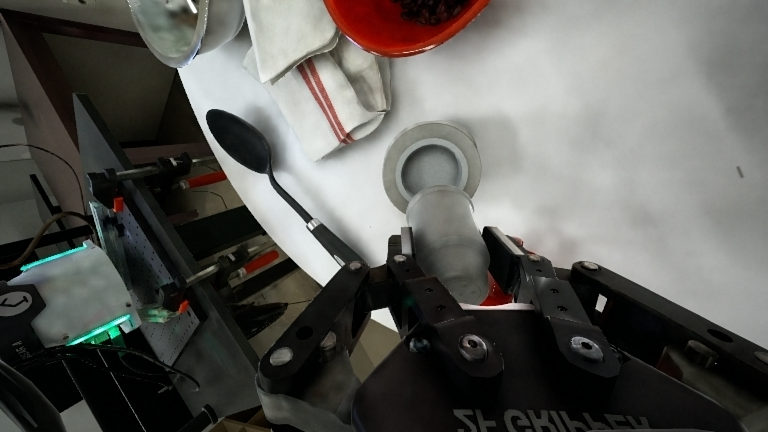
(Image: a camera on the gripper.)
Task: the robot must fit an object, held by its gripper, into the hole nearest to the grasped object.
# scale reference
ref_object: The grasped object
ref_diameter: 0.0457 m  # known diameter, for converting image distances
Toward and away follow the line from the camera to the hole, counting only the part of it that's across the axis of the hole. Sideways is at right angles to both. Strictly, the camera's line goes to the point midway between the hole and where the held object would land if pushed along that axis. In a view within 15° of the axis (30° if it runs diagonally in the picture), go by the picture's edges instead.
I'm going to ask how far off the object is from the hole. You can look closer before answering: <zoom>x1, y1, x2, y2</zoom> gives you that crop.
<zoom>340, 90, 560, 310</zoom>
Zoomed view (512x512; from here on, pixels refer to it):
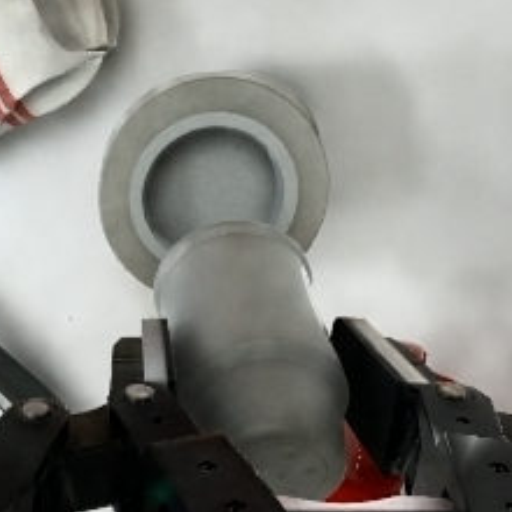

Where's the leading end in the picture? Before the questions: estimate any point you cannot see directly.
[230, 286]

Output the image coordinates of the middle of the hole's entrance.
[213, 198]

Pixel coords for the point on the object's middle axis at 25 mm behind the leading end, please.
[243, 338]

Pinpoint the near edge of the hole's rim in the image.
[181, 134]

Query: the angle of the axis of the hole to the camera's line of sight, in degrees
16°

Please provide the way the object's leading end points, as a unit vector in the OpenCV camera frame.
[0.04, -0.55, 0.83]

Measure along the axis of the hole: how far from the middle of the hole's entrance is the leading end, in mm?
Unclear from this far: about 18 to 40 mm. A closer look would settle it.

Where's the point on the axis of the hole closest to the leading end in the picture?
[227, 222]

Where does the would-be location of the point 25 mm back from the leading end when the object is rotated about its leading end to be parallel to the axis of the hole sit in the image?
[246, 322]

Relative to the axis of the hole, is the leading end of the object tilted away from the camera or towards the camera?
Towards

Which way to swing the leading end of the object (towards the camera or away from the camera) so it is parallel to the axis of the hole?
Away

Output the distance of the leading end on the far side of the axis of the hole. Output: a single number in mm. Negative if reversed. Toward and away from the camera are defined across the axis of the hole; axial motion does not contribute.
18.2

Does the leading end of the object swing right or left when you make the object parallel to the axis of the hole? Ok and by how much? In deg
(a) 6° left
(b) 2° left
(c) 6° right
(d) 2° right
a
